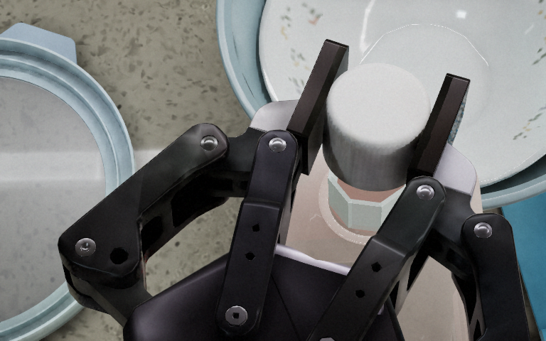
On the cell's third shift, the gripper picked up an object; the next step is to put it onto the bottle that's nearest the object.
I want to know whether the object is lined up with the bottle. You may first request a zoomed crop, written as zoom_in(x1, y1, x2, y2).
zoom_in(290, 80, 490, 280)
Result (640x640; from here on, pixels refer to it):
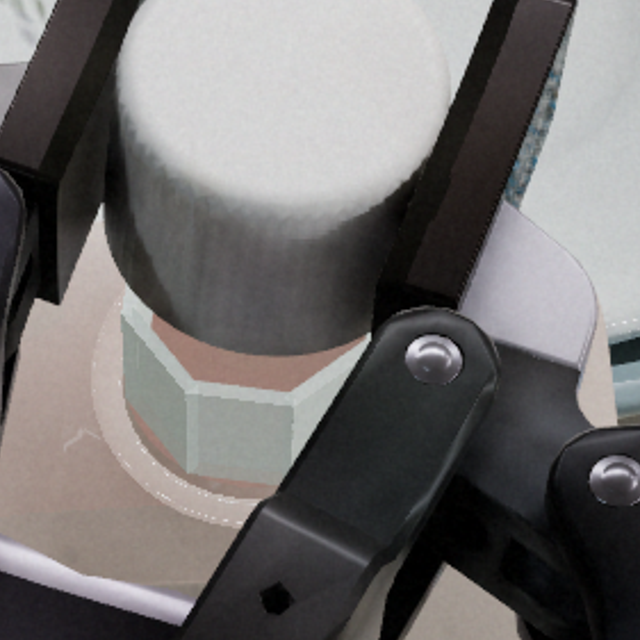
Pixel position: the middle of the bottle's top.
(258, 280)
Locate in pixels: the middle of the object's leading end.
(268, 218)
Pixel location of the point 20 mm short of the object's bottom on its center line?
(282, 98)
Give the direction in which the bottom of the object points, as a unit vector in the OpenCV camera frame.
[0.00, 0.54, 0.84]
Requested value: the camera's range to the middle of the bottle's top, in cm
43.2 cm
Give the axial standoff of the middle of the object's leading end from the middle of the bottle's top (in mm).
4.0 mm
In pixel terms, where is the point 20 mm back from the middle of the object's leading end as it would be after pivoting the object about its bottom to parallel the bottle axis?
(271, 126)
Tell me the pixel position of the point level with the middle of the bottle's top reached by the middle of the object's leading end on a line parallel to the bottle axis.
(268, 236)
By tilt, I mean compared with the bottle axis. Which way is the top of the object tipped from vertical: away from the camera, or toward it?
away
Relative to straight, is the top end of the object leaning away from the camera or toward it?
It leans 9 degrees away from the camera.
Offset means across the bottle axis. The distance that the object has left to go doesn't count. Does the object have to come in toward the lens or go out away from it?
in
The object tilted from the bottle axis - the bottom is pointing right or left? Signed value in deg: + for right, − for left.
-3
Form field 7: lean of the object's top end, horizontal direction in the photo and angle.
Right, 3°
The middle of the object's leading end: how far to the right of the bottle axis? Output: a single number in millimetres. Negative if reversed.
0.9
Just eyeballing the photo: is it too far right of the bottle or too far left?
It's too far right.
